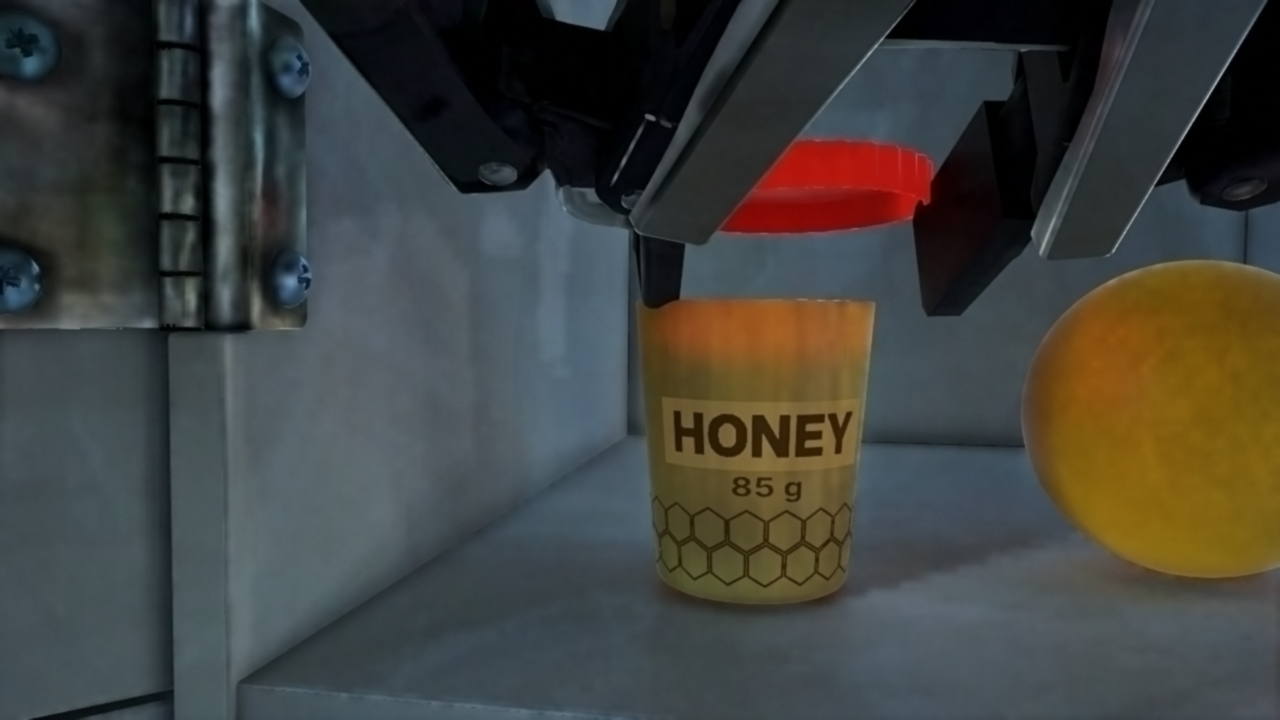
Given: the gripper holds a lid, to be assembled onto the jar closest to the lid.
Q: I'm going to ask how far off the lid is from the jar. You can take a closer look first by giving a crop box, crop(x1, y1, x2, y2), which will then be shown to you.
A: crop(500, 0, 1060, 560)
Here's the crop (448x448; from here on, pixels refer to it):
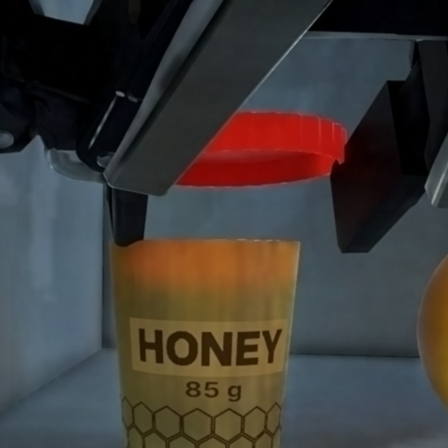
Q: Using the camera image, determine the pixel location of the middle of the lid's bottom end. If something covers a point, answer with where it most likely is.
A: (235, 171)
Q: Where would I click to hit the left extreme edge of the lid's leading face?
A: (129, 174)
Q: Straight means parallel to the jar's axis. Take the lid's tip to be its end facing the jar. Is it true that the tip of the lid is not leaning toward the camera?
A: No
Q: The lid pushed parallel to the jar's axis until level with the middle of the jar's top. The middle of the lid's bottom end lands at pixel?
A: (234, 241)
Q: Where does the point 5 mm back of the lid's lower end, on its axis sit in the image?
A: (235, 150)
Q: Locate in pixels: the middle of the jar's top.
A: (203, 241)
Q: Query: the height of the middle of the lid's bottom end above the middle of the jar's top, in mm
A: 17
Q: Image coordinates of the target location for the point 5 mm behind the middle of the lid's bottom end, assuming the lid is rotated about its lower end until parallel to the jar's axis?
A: (235, 149)
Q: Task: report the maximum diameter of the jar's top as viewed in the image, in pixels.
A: 191
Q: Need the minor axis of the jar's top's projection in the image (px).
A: 4
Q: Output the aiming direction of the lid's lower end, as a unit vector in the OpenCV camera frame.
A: [0.01, 1.00, -0.02]
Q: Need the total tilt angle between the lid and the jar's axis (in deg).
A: 4.1
